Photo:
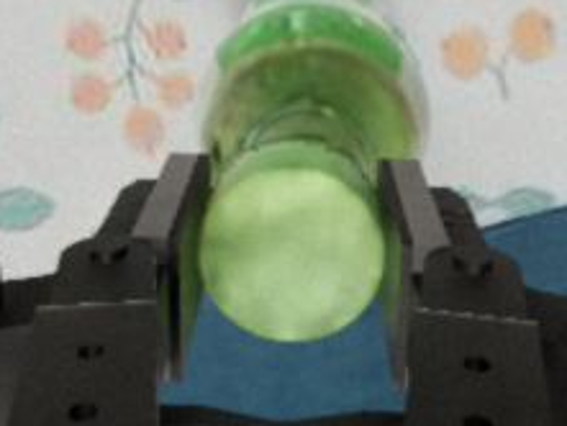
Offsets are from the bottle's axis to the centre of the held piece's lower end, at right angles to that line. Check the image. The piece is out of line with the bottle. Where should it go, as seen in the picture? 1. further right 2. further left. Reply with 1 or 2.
1
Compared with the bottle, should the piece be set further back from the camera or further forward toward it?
Further back
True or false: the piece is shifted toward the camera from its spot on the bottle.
True
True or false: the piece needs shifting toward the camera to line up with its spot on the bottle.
False
